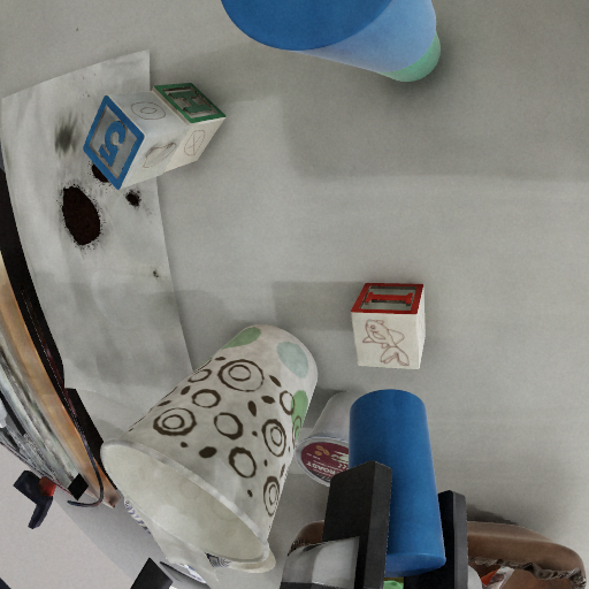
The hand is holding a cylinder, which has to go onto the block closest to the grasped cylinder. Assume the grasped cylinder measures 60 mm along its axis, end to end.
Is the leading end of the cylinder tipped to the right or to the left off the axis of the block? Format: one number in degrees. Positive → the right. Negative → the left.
-14.1
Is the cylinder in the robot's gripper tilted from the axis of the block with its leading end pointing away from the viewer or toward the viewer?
toward
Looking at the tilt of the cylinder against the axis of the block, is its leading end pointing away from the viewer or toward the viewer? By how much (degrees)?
5.2° toward
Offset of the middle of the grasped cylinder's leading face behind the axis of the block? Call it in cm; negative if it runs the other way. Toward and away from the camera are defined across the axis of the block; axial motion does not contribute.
0.34
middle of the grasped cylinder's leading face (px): (387, 412)
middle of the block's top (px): (385, 342)
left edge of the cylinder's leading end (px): (349, 409)
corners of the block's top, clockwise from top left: (349, 312), (417, 314), (419, 369), (357, 366)
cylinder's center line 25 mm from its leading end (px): (390, 469)
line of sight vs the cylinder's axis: 53.3°
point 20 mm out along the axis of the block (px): (376, 369)
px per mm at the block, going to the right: 2.2
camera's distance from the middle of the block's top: 18.0 cm
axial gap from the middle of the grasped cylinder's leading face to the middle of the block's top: 3.88 cm
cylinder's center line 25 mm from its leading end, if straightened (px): (374, 463)
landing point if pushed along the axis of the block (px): (403, 353)
